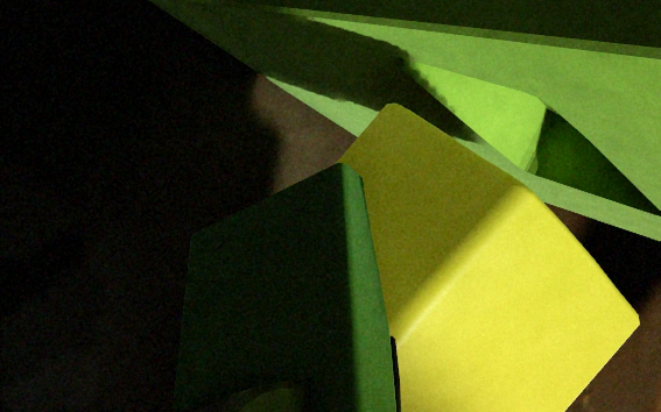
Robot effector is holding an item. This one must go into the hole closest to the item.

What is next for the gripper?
Swing the item's tail end 12° right, pivoting on its leading end. Shift the item 3 mm left and 6 mm away from the camera. Then slide it straight in.

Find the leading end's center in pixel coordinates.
(522, 210)

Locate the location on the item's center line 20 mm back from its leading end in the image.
(415, 339)

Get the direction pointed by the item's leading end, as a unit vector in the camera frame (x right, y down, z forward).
[0.63, -0.78, -0.04]

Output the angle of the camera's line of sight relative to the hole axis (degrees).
77°

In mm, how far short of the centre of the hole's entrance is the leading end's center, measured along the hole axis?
10 mm

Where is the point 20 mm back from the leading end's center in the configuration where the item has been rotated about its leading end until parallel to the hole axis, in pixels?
(445, 360)

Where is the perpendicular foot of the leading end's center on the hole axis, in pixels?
(495, 205)

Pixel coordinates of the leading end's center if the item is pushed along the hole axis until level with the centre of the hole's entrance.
(559, 139)
